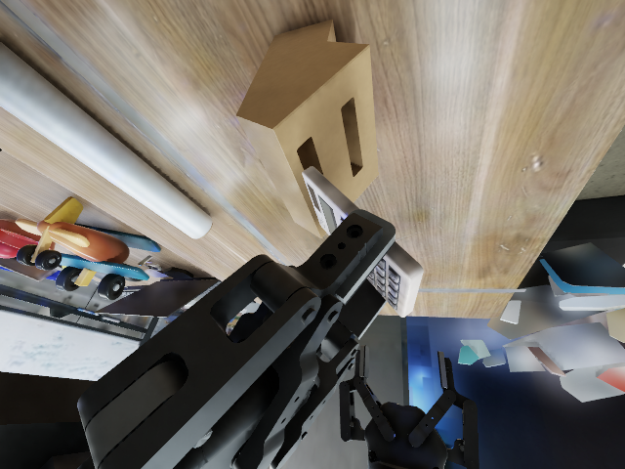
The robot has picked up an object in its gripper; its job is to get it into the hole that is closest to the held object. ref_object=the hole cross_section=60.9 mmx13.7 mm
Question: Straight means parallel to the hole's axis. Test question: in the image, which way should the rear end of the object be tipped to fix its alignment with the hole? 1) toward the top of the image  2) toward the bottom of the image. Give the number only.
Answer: 1
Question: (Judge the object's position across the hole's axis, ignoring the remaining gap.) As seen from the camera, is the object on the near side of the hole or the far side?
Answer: near
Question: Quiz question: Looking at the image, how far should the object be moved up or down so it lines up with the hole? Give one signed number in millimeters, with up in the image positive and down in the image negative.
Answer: +11.4 mm
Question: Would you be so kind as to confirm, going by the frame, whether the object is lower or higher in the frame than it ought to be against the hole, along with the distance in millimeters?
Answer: Lower, 11.4 mm
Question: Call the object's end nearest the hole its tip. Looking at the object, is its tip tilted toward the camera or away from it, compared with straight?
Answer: away
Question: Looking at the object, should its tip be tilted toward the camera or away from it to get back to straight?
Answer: toward
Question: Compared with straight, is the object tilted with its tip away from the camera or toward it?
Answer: It's tilted with its tip away from the camera.
